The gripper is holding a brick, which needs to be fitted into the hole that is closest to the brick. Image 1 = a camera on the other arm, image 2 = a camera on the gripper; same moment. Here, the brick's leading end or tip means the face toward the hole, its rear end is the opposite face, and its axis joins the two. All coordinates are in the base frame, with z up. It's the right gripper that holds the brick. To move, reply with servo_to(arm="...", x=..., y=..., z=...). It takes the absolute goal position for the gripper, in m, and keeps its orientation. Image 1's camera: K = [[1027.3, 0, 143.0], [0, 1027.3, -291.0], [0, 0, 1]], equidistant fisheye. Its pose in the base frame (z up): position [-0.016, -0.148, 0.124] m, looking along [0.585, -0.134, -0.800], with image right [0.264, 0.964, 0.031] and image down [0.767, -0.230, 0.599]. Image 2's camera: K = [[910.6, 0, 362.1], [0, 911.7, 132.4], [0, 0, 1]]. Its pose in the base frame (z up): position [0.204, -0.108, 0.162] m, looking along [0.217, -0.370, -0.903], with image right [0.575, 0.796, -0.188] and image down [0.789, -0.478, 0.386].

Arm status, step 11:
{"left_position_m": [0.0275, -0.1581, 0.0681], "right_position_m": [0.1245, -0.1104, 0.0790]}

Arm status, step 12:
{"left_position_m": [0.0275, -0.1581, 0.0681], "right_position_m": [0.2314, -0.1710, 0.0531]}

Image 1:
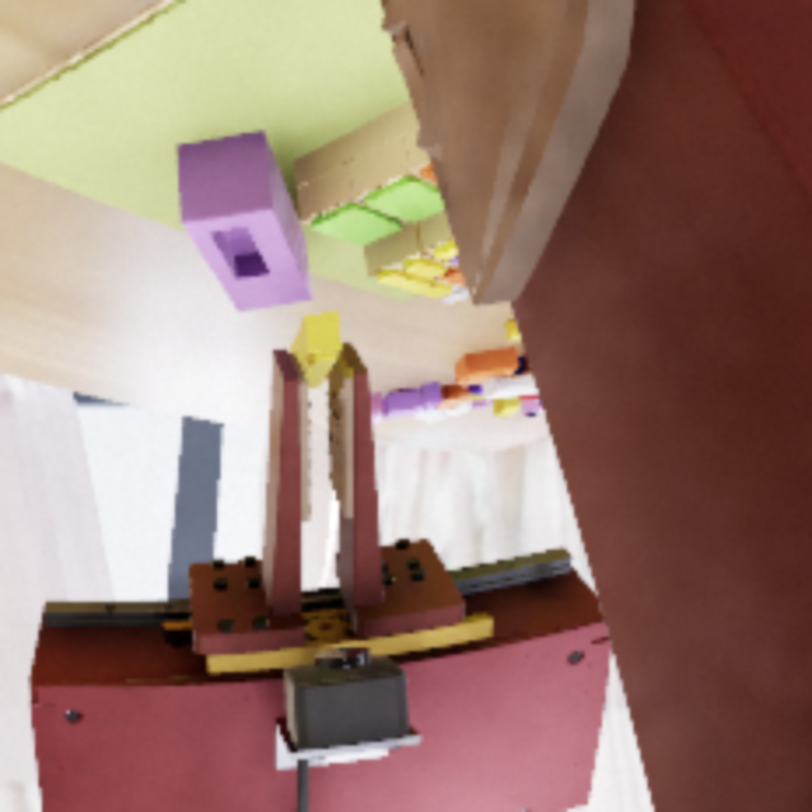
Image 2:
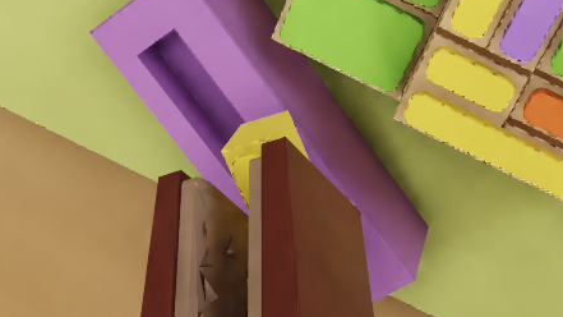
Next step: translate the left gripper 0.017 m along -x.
servo_to(arm="left", x=0.0105, y=-0.1581, z=0.0681)
